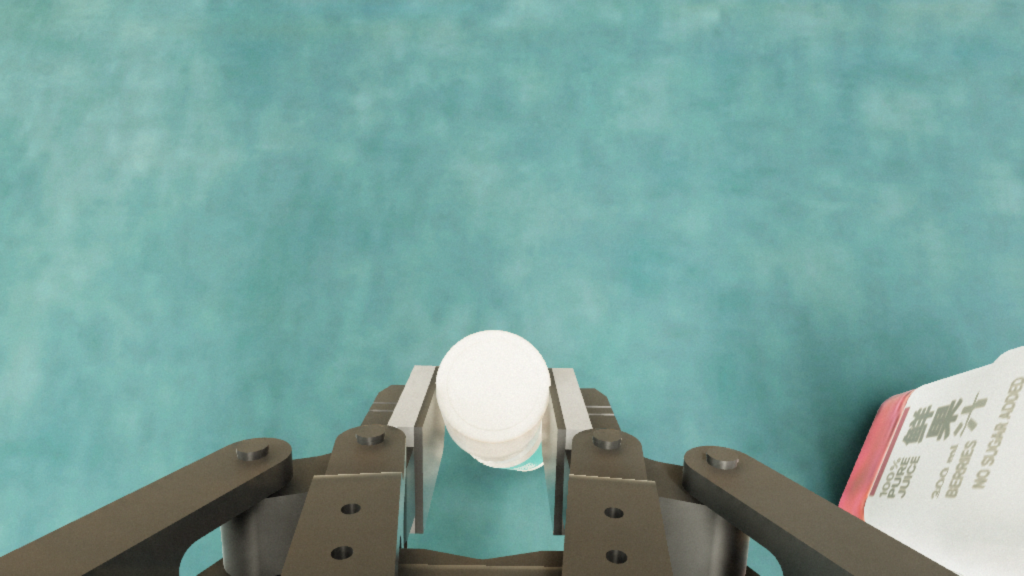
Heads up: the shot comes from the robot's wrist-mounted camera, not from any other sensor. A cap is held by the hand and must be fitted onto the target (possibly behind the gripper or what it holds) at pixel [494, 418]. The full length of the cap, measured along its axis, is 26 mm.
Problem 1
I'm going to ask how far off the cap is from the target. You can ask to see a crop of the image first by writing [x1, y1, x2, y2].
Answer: [450, 320, 650, 520]
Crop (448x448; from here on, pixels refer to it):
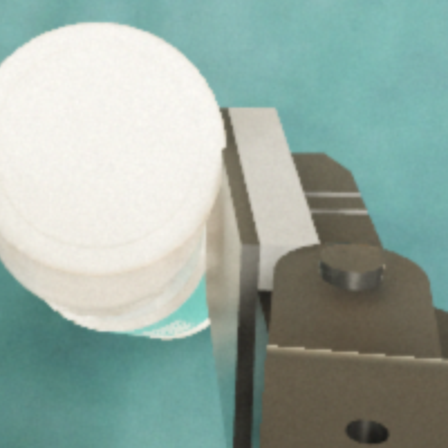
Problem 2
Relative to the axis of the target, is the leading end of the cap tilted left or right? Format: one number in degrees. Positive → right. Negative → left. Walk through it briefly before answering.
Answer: Leading end at x=95, y=198
20 mm back along its center line: x=96, y=157
If it were straight, that would be at x=66, y=176
The difference has a component of 29.6 px right
At about 9.84 px/mm, that's 29.6 / 9.84 = 3.0 mm
Its tail end leans asin(3.0 / 20) = 9° that way, so its leading end points left
Answer: -9
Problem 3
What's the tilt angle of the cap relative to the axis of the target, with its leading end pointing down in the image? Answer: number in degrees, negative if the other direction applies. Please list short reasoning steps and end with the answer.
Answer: Leading end at x=95, y=198
20 mm back along its center line: x=96, y=157
If it were straight, that would be at x=66, y=176
The difference has a component of 18.8 px up in the image
At about 10.0 px/mm, that's 18.8 / 10.0 = 1.9 mm
Its tail end leans asin(1.9 / 20) = 5° that way, so its leading end points down in the image
Answer: 5
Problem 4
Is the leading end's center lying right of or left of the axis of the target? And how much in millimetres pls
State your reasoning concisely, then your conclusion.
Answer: Leading end at x=95, y=198, target at x=100, y=220
Gap along the axis ≈ 5.0 mm
Pushed straight on, it lands at x=101, y=203
Its miss has a component of 1.7 px right
Scale that way ≈ 8.5 px/mm
Offset = 1.7 / 8.5 = 0.2 mm
Answer: right, 0.2 mm
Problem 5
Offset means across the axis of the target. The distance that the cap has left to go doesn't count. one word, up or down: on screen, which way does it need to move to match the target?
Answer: down
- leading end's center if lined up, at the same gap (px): x=93, y=215
